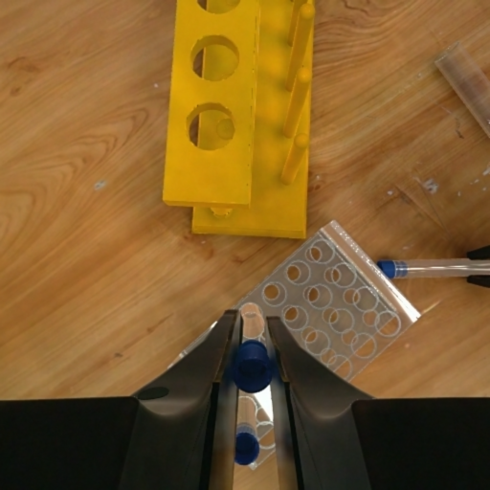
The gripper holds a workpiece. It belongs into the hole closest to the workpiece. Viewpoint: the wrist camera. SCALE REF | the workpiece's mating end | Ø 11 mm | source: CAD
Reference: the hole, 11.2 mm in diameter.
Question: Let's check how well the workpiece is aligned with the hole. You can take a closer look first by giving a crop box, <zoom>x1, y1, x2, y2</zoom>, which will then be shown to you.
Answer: <zoom>200, 270, 320, 390</zoom>
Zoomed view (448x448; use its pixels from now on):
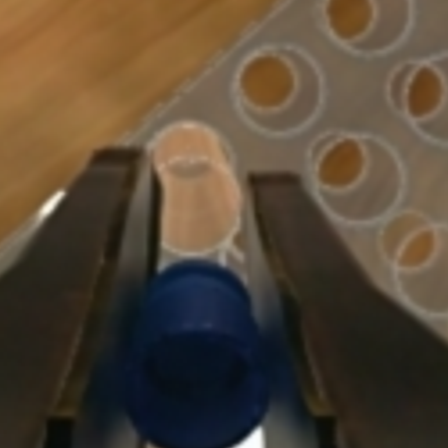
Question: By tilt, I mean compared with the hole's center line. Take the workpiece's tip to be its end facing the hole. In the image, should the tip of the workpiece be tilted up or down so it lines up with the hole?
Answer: down
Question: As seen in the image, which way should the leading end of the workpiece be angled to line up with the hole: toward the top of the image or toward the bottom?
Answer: bottom
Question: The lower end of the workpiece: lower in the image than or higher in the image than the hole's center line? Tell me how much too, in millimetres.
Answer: 5.9 mm lower
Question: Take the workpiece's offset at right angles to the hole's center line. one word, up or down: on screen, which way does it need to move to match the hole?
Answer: up
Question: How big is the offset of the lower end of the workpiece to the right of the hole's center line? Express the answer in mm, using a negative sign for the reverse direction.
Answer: 0.4
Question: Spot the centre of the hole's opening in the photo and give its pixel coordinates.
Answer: (192, 204)
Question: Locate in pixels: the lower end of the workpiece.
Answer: (196, 302)
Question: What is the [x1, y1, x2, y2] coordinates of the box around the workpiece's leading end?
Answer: [142, 252, 251, 351]
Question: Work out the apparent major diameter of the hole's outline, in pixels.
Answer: 95
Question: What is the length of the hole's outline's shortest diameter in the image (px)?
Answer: 93
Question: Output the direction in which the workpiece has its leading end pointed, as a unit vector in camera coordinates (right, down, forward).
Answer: [0.03, -0.19, 0.98]
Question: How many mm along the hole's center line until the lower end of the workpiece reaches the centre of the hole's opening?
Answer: Can't tell exactly from nearly end-on: probably 17 to 34 mm. A side view would settle it.
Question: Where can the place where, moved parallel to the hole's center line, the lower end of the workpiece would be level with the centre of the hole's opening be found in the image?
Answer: (195, 254)
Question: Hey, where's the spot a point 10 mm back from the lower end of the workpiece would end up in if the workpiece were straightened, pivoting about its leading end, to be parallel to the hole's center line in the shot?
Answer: (197, 326)
